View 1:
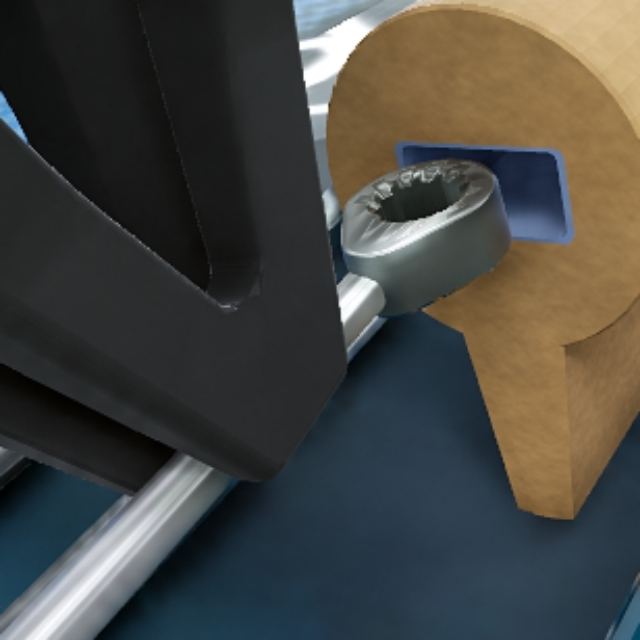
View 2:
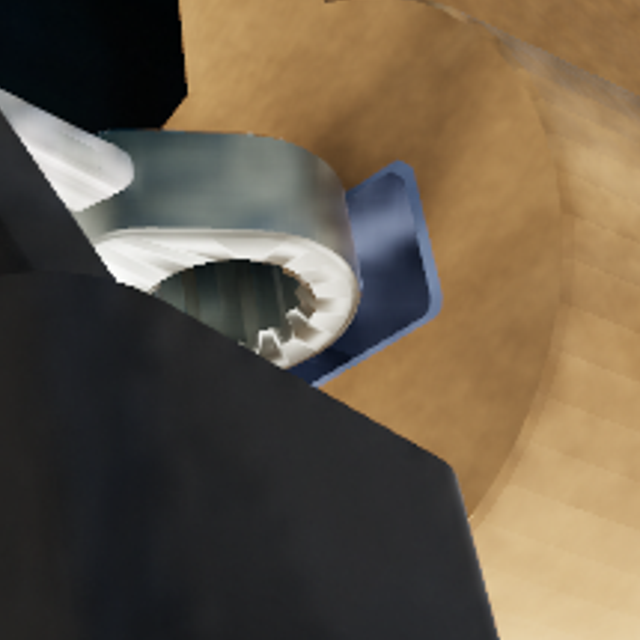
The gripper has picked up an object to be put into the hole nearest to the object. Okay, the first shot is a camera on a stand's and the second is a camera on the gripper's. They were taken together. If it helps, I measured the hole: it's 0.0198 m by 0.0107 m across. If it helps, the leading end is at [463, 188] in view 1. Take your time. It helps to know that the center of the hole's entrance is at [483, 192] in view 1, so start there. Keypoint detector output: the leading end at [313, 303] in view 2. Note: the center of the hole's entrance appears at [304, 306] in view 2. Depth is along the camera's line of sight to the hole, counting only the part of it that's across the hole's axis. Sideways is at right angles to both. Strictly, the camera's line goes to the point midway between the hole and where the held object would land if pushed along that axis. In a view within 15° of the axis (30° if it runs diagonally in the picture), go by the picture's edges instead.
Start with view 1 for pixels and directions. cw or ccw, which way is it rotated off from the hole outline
ccw

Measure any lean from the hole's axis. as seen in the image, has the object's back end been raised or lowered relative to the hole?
it's been lowered.

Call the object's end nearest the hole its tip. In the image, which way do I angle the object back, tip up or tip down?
Tip down

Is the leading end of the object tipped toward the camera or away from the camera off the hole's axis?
Toward

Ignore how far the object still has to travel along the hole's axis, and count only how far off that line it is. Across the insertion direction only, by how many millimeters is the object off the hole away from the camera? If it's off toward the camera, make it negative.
+0.7 mm

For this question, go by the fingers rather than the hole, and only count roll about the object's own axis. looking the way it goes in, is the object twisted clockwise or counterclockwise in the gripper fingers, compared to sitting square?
clockwise

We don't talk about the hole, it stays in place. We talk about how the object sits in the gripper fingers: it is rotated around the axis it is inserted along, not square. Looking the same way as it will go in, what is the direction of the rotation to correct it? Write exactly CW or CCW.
CCW

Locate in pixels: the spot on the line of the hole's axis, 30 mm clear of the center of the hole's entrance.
[337, 331]

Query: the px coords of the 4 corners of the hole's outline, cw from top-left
[400, 145], [555, 152], [568, 240], [418, 228]

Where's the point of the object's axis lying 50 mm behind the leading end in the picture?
[189, 492]

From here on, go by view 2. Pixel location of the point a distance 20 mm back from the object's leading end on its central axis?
[79, 195]

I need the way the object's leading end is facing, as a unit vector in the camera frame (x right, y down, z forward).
[0.78, 0.40, 0.48]

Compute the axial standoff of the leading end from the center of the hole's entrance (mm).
1.2 mm

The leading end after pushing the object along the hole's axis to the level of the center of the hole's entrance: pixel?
[326, 308]

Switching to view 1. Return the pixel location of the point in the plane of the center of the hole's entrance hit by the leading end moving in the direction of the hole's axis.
[468, 183]

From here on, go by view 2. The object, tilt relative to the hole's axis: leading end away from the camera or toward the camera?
Toward

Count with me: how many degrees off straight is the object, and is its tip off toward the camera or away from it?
3.1 degrees, toward the camera.
